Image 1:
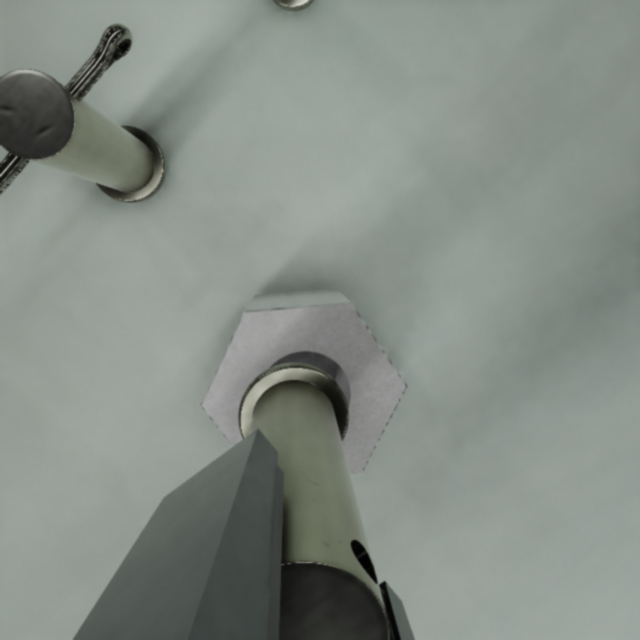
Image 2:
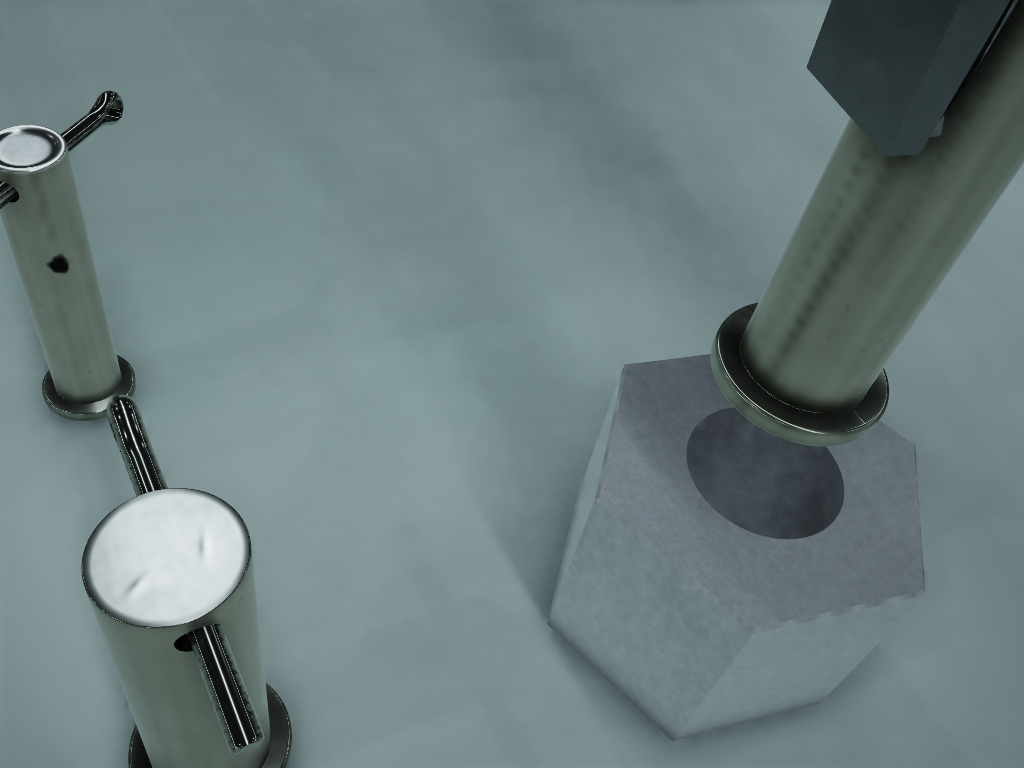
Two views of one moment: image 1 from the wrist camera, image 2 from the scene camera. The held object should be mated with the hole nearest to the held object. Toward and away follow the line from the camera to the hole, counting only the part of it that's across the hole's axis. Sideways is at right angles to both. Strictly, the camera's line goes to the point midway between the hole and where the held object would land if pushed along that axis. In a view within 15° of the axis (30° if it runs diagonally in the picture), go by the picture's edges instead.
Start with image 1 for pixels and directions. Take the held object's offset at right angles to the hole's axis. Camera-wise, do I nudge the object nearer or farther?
farther
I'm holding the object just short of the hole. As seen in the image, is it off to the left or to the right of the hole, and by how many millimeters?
To the left, 3.4 mm
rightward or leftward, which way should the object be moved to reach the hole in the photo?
rightward
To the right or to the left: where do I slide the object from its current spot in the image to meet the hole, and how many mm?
To the right, 3.4 mm
